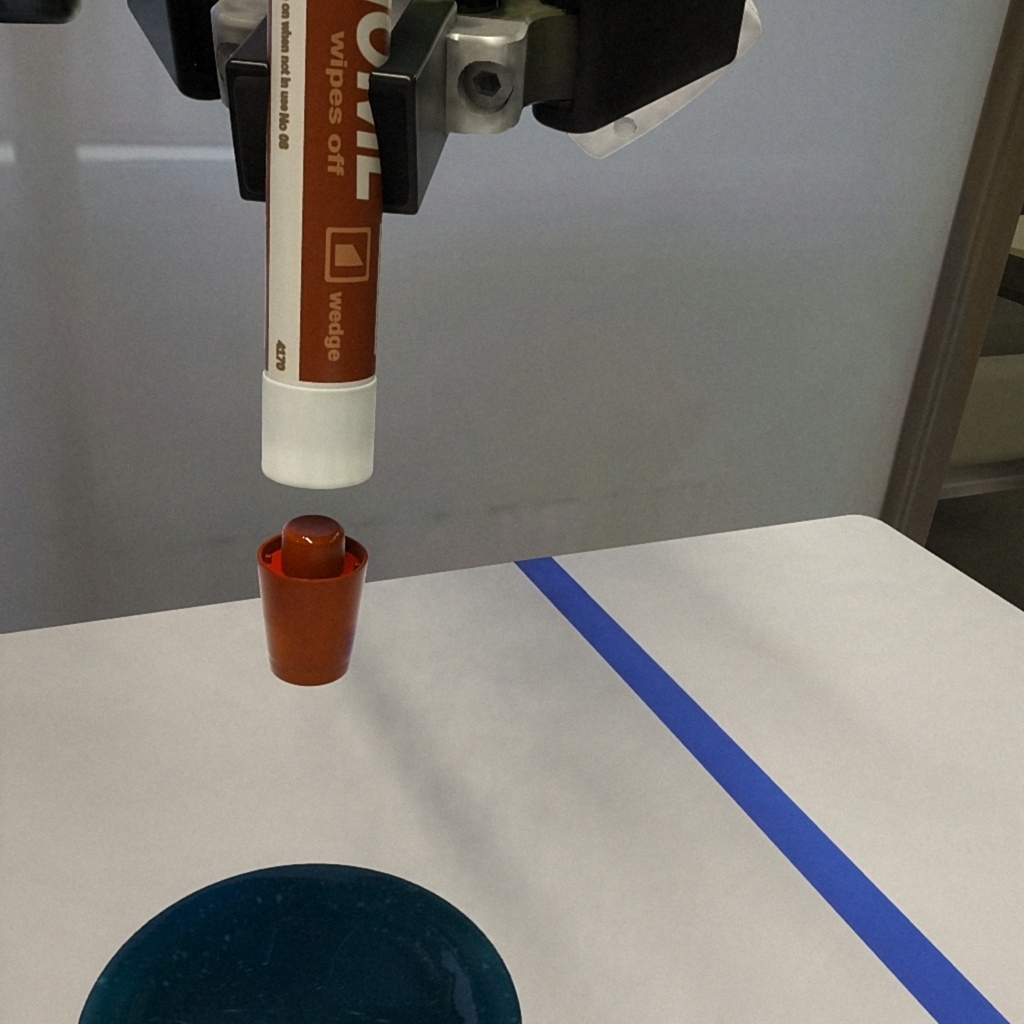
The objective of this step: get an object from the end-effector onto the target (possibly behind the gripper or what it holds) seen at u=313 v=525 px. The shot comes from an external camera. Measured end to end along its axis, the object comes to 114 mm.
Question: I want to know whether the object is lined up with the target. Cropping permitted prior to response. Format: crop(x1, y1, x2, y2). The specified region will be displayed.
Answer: crop(80, 240, 490, 650)
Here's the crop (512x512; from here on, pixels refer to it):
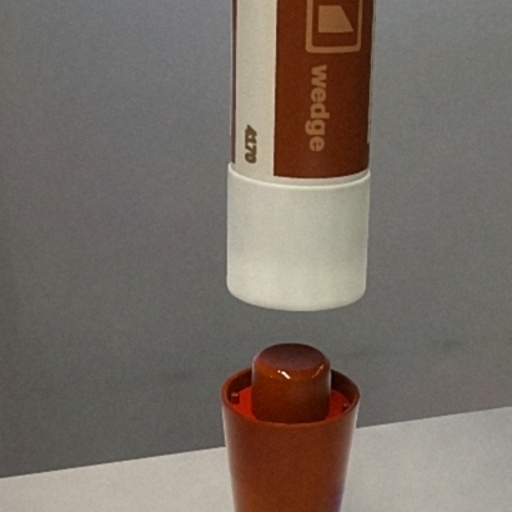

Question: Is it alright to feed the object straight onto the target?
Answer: Not yet. Tilt the object's rear end 5° closer to the camera, pivoting on its bottom. Then push it straight on.

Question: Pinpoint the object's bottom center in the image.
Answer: (296, 288)

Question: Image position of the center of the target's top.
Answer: (291, 356)

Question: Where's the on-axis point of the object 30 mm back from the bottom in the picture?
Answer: (302, 62)

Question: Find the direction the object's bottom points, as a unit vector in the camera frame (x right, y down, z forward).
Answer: [-0.09, 0.93, 0.36]

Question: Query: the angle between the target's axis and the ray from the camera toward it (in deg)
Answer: 63°

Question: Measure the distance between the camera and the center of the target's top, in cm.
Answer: 19.6 cm

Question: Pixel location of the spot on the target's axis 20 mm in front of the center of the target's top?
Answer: (295, 219)

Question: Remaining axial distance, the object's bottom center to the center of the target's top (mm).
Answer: 10 mm

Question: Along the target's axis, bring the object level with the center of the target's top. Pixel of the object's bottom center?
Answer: (294, 356)

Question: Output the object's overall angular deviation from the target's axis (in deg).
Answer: 5°
